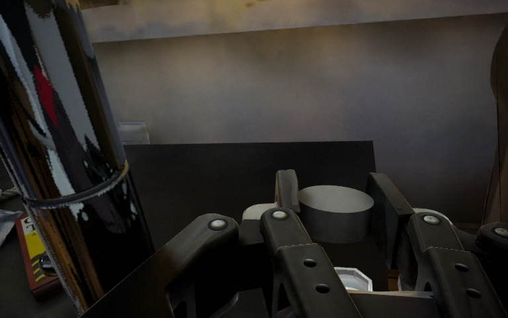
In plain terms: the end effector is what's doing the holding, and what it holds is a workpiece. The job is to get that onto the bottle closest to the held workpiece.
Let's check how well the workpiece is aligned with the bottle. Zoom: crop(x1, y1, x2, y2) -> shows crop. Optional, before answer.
crop(260, 128, 450, 318)
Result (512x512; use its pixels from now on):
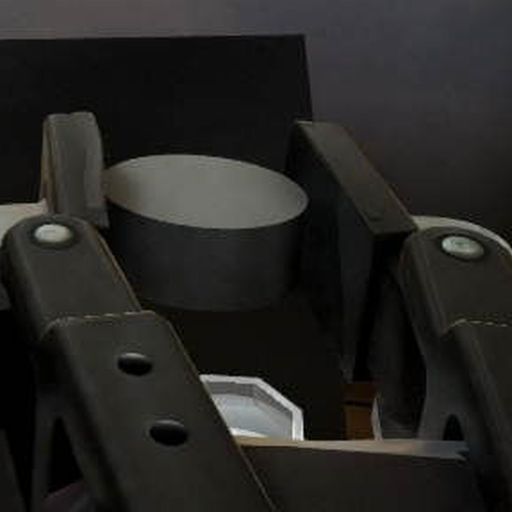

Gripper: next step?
Tilt the workpiece's top 6° left and 15° toward the camera, pivoting on its leading end. Shift the workpiece 4.4 mm right. Then push it straight on.

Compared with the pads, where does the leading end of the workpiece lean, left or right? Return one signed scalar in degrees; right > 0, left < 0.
0

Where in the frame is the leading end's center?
(195, 264)

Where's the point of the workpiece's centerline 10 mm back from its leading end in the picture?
(200, 201)

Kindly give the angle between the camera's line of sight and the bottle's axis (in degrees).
43°

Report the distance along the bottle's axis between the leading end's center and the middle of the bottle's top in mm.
33.7 mm

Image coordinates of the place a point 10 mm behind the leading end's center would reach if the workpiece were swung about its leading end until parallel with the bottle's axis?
(193, 209)

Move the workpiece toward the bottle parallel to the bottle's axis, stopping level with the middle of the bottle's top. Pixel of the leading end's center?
(201, 427)

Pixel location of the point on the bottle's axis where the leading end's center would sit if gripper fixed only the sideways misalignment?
(225, 263)

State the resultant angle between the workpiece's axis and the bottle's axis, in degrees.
16°
